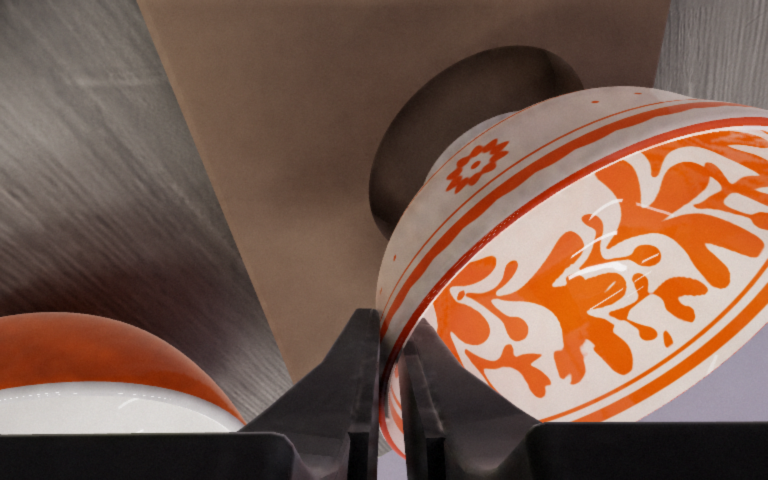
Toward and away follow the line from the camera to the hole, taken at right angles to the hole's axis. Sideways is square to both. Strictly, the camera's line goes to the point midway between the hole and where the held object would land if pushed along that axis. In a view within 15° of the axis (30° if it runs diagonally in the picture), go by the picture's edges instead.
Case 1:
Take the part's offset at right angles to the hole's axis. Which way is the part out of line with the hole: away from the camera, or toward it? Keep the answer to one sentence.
It is out of line away from the camera.
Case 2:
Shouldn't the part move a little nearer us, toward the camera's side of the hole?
Yes
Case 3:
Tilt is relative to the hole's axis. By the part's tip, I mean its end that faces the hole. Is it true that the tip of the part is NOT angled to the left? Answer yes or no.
yes
